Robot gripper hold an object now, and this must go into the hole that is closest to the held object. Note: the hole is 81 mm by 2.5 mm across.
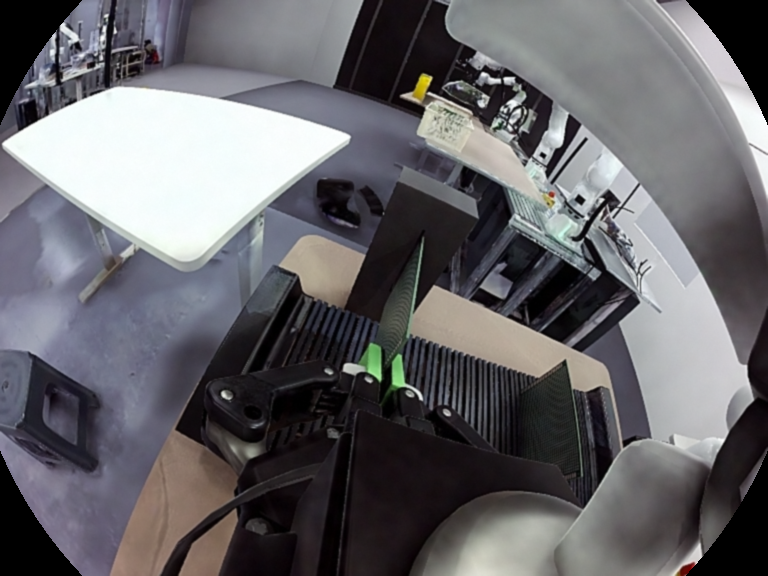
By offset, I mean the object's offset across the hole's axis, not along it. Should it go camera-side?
Yes.

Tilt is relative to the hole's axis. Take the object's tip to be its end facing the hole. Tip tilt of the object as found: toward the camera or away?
As found, the tip is tilted 9° away from the camera.
